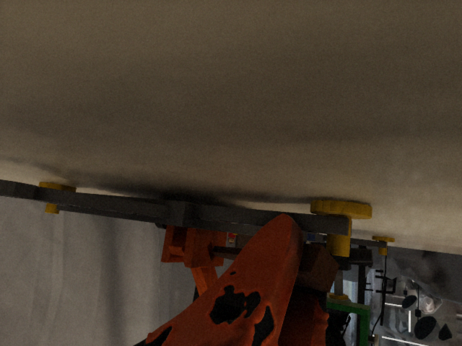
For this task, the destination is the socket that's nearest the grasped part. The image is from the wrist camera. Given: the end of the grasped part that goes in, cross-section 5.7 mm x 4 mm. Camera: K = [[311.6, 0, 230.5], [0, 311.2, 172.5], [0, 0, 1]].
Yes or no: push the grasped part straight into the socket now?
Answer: No. Tilt the grasped part's back end 23° to the far side, pivoting on its leading end. Turn it 21° clockwise, as seen from its back end. Then slide it straight in.

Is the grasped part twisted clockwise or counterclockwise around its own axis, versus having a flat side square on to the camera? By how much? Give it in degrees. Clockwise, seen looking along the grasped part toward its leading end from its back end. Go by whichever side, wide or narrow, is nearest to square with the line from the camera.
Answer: Can't tell exactly from this view: somewhere between 51° clockwise and 9° clockwise. A closer look or another angle would help.

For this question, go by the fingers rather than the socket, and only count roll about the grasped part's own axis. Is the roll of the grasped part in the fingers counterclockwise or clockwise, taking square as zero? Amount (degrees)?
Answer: Unclear from this view: somewhere between 14° clockwise and 29° counterclockwise. I'd look again from closer, or from another side.
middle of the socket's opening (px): (211, 250)
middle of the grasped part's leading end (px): (215, 251)
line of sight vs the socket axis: 58°
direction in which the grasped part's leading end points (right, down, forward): [-0.61, 0.10, 0.78]
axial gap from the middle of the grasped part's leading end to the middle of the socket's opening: 2.2 mm
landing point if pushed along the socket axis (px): (212, 250)
